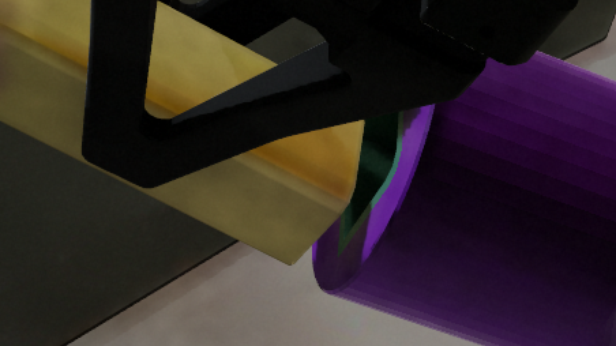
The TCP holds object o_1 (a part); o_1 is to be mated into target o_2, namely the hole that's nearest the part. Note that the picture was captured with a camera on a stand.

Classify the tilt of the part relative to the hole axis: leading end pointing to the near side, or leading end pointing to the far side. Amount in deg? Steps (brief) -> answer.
If it were straight, the part would be seen about 75° from end-on
It's seen about 72° from end-on
Its back end leans 75 - 72 = 3° to the near side, so its leading end points to the far side
Answer: 3 degrees to the far side

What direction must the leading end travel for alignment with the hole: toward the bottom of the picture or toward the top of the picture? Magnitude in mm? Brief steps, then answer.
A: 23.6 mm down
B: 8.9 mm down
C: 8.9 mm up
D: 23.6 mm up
Leading end at (332, 184), hole at (372, 149)
Gap along the axis ≈ 4.3 mm
Pushed straight in, it lands at (352, 192)
Its miss has a component of 47.0 px toward the bottom of the picture
Scale that way ≈ 5.28 px/mm
Offset = 47.0 / 5.28 = 8.9 mm
Answer: C

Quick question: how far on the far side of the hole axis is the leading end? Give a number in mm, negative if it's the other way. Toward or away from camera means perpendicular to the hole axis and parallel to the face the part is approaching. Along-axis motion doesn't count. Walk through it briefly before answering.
Leading end at (332, 184), hole at (372, 149)
Gap along the axis ≈ 4.3 mm
Pushed straight in, it lands at (352, 192)
Its miss has a component of 4.6 px to the far side
Scale that way ≈ 1.44 px/mm
Offset = 4.6 / 1.44 = 3.2 mm
Answer: 3.2

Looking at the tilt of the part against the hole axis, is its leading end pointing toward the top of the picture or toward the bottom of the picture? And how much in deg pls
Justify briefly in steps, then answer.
Leading end at (332, 184)
50 mm back along its center line: (99, 64)
If it were straight, that would be at (83, 97)
The difference has a component of 36.7 px toward the top of the picture
At about 5.48 px/mm, that's 36.7 / 5.48 = 6.7 mm
Its back end leans asin(6.7 / 50) = 8° that way, so its leading end points toward the bottom of the picture
Answer: 8 degrees down
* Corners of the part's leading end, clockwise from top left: (369, 103), (355, 202), (293, 268), (310, 168)
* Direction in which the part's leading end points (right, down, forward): [0.83, 0.45, 0.33]
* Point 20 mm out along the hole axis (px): (275, 114)
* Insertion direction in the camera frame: [0.90, 0.33, 0.29]
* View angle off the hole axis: 74 degrees
